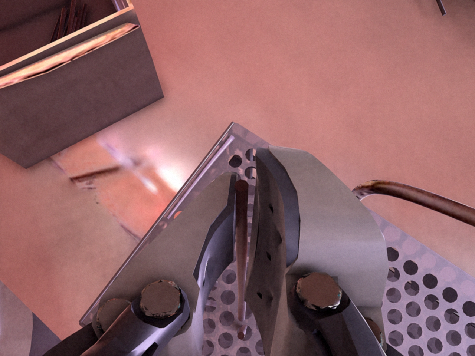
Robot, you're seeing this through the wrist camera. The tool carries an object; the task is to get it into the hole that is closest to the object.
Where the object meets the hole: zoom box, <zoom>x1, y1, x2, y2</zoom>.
<zoom>200, 256, 300, 356</zoom>
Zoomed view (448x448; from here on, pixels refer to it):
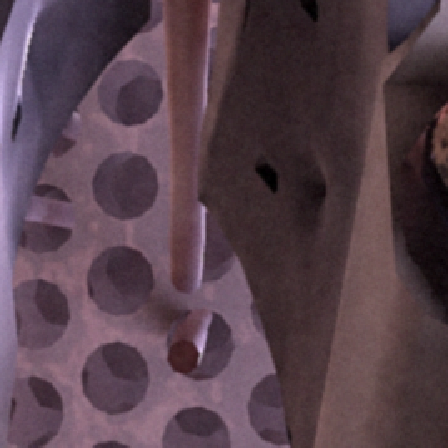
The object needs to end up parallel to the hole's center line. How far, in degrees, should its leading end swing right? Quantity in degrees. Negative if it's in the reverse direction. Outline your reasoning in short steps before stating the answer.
Leading end at (186, 278)
50 mm back along its center line: (186, 111)
If it were straight, that would be at (173, 306)
The difference has a component of 12.1 px right
At about 11.92 px/mm, that's 12.1 / 11.92 = 1.0 mm
Its tail end leans asin(1.0 / 50) = 1° that way, so its leading end points left
So: 1
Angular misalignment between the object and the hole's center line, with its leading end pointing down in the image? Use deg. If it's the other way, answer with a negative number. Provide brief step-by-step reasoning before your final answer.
Leading end at (186, 278)
50 mm back along its center line: (186, 111)
If it were straight, that would be at (173, 306)
The difference has a component of 194.2 px up in the image
At about 12.36 px/mm, that's 194.2 / 12.36 = 15.7 mm
Its tail end leans asin(15.7 / 50) = 18° that way, so its leading end points down in the image
So: 18
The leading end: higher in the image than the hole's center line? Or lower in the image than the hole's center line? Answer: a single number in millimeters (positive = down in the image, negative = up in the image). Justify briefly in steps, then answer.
Leading end at (186, 278), hole at (204, 247)
Gap along the axis ≈ 24.5 mm
Pushed straight in, it lands at (190, 268)
Its miss has a component of 21.1 px down in the image
Scale that way ≈ 8.76 px/mm
Offset = 21.1 / 8.76 = 2.4 mm
So: 2.4
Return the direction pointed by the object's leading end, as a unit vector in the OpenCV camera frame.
[0.01, 0.55, 0.83]
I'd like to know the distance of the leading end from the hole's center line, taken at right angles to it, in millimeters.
2.9
